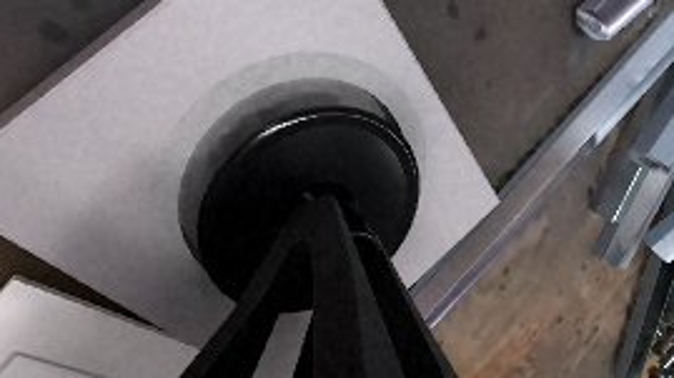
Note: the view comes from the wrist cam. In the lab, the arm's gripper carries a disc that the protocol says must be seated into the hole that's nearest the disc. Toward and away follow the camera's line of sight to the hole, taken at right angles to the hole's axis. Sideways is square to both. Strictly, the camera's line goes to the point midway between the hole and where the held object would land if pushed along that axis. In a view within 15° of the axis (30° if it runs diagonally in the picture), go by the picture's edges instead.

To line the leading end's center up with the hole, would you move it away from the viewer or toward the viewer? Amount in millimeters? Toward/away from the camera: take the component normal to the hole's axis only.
8.5 mm toward
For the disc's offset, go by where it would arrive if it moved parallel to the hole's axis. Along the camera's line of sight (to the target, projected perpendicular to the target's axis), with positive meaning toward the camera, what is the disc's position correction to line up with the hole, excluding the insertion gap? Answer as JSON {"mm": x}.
{"mm": 8.5}
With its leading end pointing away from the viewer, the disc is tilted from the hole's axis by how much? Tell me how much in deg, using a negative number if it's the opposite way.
-1
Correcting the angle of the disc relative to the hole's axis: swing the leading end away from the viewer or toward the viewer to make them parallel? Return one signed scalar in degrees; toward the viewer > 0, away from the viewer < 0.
-1
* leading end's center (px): [316, 212]
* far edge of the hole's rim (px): [355, 263]
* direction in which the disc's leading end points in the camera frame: [-0.43, -0.37, 0.82]
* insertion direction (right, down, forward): [-0.43, -0.36, 0.83]
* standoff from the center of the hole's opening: 0.7 mm
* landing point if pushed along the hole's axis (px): [316, 211]
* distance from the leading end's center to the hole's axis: 8.6 mm
